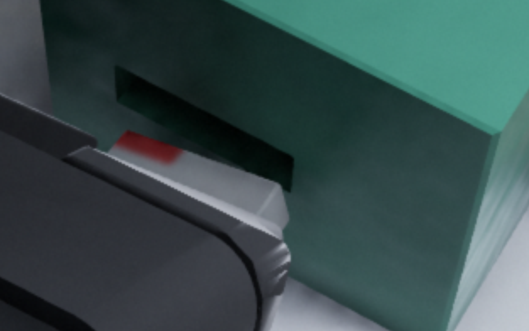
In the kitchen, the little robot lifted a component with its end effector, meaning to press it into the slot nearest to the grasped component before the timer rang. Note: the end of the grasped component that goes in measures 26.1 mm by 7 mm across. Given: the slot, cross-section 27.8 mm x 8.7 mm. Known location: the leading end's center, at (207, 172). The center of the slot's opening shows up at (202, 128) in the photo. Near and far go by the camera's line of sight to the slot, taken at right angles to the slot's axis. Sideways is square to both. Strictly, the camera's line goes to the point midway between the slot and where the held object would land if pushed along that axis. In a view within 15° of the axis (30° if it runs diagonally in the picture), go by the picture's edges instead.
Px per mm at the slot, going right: 7.5
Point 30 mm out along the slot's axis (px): (70, 296)

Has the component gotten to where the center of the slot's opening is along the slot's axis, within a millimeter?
No
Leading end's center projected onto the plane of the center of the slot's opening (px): (219, 157)

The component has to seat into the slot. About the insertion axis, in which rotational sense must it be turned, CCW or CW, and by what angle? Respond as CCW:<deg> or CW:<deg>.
CW:16

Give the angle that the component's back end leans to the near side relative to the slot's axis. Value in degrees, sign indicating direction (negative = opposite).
1

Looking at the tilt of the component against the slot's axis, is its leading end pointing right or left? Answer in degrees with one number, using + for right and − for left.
1

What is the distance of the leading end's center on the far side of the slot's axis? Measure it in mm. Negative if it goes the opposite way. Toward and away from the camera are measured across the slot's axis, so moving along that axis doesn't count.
3.6

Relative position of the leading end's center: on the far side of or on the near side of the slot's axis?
Far side
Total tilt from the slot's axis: 1°
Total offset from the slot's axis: 5.5 mm
